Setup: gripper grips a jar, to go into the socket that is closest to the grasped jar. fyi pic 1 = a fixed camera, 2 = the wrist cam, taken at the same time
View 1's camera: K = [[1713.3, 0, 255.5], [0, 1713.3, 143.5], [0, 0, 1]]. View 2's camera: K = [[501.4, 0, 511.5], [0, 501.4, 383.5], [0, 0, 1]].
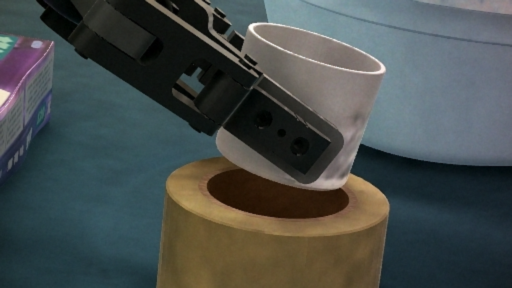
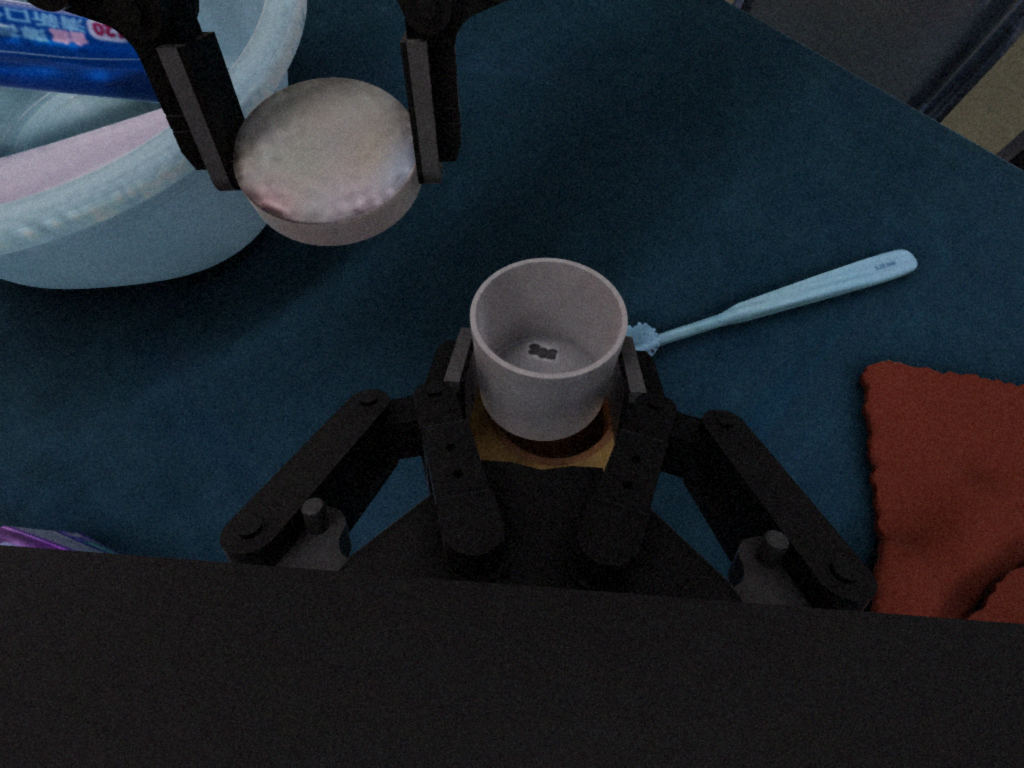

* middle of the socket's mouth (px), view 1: (277, 192)
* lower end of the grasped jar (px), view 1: (279, 165)
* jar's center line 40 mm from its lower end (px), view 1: (313, 59)
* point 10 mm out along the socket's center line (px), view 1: (281, 165)
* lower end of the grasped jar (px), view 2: (541, 387)
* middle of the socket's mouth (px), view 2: (553, 397)
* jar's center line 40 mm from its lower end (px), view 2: (547, 322)
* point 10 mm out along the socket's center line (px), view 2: (555, 388)
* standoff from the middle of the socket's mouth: 8 mm
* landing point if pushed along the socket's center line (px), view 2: (540, 394)
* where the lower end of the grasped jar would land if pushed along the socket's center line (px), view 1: (276, 187)

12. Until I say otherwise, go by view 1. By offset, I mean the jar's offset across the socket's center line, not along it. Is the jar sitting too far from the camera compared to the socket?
Yes

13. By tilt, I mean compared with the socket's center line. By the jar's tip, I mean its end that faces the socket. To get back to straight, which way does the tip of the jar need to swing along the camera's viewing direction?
Away from the camera

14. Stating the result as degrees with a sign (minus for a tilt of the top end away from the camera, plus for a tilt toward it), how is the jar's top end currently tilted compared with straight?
-4°

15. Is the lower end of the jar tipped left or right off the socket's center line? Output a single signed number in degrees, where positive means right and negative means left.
-11

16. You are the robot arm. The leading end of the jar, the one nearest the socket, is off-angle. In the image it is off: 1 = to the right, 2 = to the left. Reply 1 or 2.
2

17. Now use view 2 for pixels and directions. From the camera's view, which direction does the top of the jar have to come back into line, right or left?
Right

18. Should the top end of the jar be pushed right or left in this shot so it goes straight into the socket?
Right.
